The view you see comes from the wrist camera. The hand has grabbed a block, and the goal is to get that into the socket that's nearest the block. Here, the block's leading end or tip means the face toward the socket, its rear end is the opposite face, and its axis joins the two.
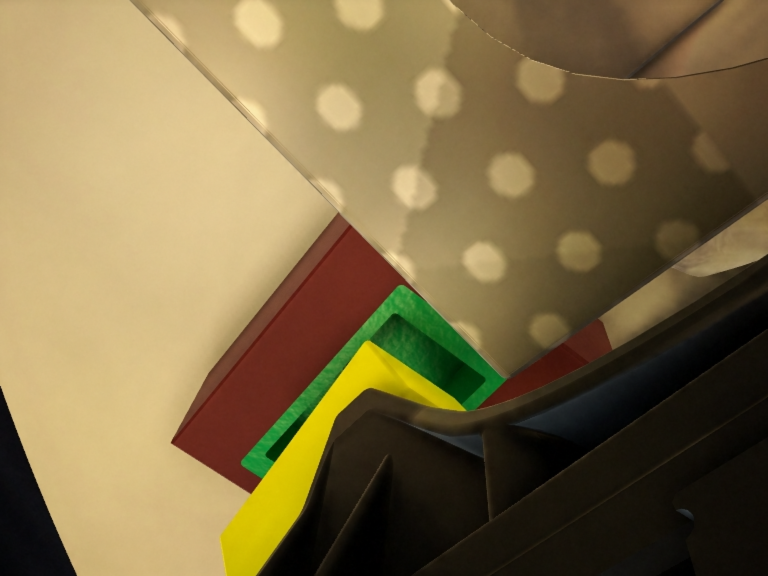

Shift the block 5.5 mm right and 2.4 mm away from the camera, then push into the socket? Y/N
No. Swing the block's rear end 20° left and 15° away from the camera, pivoting on its leading end. Then make that move, and slide it straight in.
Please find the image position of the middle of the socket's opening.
(370, 418)
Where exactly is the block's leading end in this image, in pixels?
(339, 465)
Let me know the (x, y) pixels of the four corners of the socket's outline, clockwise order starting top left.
(394, 311), (487, 379), (350, 511), (263, 455)
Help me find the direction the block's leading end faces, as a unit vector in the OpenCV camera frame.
[-0.29, -0.26, 0.92]
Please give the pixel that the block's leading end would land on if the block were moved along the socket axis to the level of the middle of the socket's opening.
(352, 407)
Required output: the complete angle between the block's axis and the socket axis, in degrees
24°
